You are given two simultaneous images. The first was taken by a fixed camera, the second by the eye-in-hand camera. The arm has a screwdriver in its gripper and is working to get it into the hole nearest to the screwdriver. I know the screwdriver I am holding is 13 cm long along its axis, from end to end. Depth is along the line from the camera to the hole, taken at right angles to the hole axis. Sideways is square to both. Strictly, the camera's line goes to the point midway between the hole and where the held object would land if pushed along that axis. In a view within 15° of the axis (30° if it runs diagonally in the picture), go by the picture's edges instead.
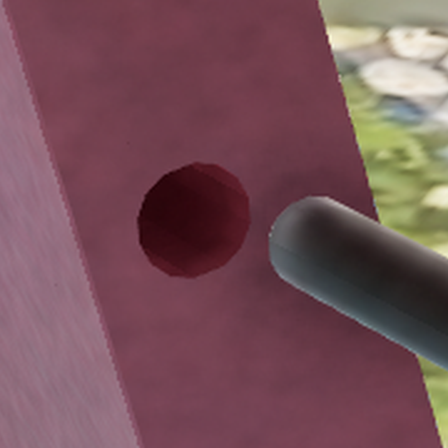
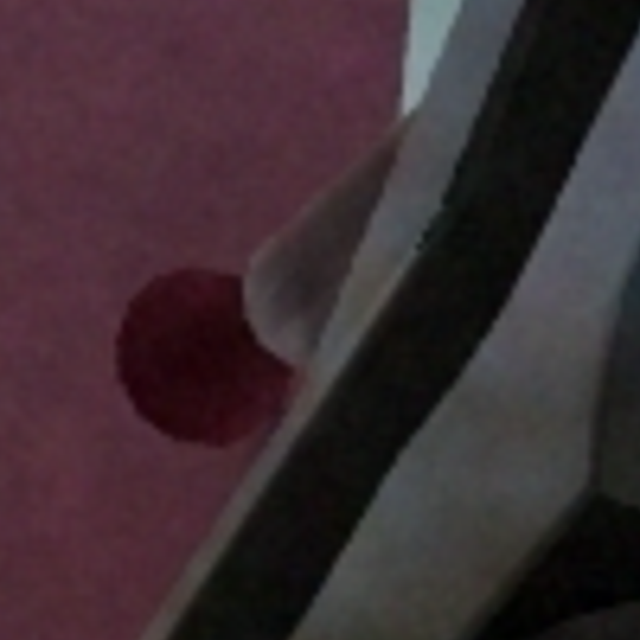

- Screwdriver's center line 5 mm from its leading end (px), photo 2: [340, 274]
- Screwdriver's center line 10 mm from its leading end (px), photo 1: [368, 273]
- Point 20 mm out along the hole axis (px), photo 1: [311, 289]
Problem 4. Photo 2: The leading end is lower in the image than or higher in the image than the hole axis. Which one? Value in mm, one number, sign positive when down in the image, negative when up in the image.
2
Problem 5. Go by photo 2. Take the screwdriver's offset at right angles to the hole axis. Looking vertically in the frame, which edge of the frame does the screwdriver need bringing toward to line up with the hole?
The top edge
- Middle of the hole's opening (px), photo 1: [194, 220]
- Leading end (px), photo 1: [302, 236]
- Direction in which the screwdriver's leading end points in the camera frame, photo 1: [-0.33, -0.22, 0.92]
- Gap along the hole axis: 17 mm
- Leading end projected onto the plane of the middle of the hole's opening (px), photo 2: [169, 403]
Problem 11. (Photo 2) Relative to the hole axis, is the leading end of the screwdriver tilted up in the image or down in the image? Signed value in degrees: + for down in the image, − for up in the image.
1
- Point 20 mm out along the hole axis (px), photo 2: [361, 238]
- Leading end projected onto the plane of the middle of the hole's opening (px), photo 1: [202, 181]
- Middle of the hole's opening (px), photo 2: [204, 356]
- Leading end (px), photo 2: [299, 306]
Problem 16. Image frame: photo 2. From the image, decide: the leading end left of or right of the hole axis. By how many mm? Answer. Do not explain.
2 mm left
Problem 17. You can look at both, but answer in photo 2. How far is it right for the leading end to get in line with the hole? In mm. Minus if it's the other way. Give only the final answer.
2
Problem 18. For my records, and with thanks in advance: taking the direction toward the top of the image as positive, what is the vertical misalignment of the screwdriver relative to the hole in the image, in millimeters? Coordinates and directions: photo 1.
+3 mm
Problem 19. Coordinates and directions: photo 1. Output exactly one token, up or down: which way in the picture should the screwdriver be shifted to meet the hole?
down
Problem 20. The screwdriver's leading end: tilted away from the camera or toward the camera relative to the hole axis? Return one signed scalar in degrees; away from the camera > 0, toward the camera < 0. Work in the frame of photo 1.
-1
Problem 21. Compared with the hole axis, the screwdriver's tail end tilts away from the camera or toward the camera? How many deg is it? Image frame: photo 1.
1° away
